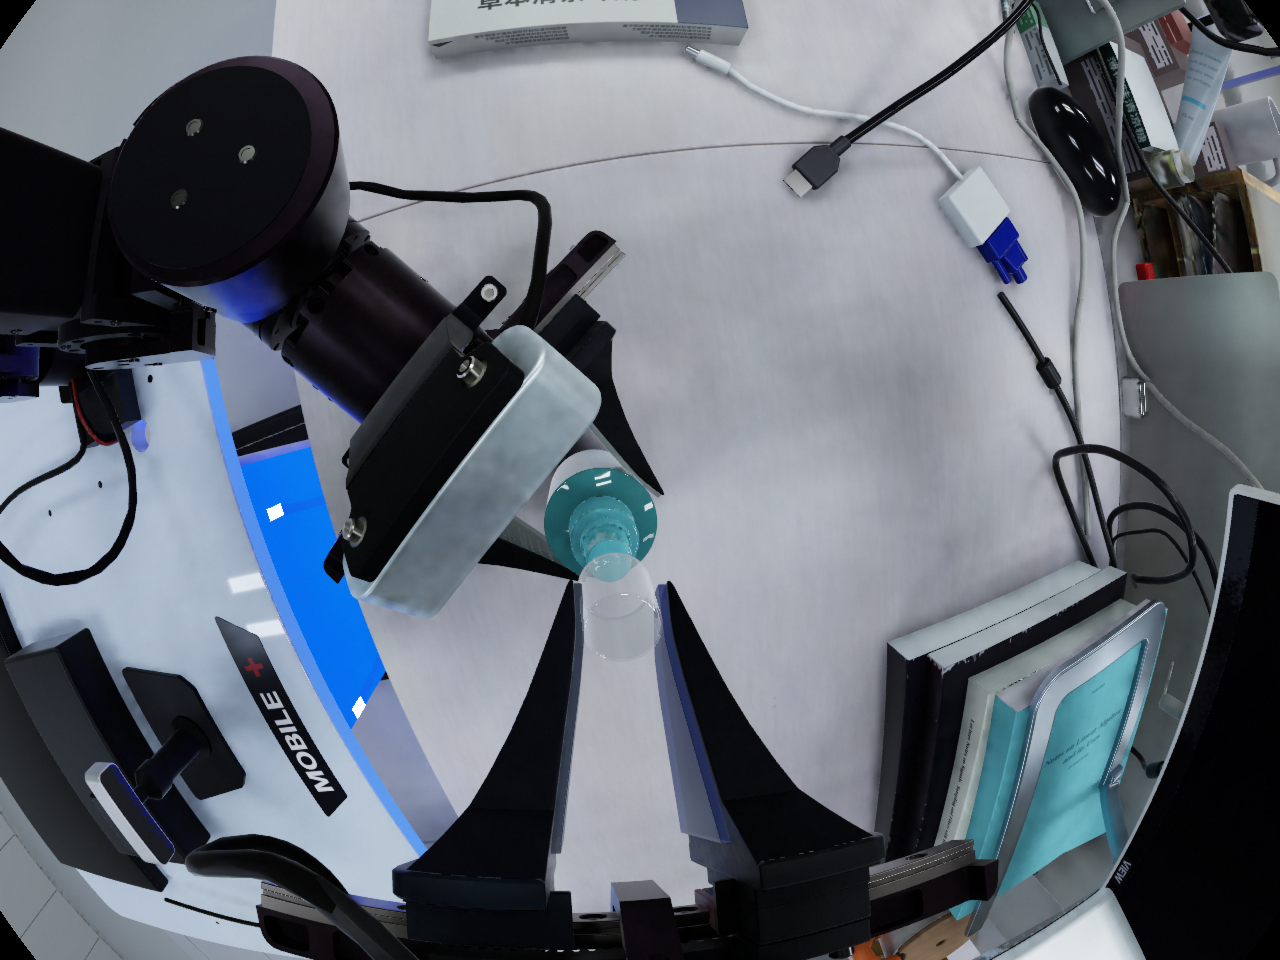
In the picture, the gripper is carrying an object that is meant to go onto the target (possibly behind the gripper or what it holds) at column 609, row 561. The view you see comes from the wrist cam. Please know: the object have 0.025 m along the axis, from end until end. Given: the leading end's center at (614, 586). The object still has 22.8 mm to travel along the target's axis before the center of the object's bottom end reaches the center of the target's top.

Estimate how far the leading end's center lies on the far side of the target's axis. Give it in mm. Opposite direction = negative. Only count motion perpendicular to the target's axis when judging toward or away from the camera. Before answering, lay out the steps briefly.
Leading end at (614, 586), target at (609, 561)
Gap along the axis ≈ 22.8 mm
Pushed straight on, it lands at (609, 560)
Its miss has a component of 1.1 px towards the camera
Scale that way ≈ 2.94 px/mm
Offset = 1.1 / 2.94 = 0.4 mm
=> -0.4
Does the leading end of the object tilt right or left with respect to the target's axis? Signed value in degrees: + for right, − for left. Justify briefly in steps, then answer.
Leading end at (614, 586)
20 mm back along its center line: (621, 619)
If it were straight, that would be at (620, 616)
The difference has a component of 0.1 px left
At about 4.09 px/mm, that's 0.1 / 4.09 = 0.0 mm
Its tail end leans asin(0.0 / 20) = 0° that way
=> 0
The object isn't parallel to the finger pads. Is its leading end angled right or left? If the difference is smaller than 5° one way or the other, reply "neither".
neither
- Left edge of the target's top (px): (587, 566)
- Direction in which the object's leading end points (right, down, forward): [-0.13, -0.22, 0.97]
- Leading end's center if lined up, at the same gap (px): (615, 587)
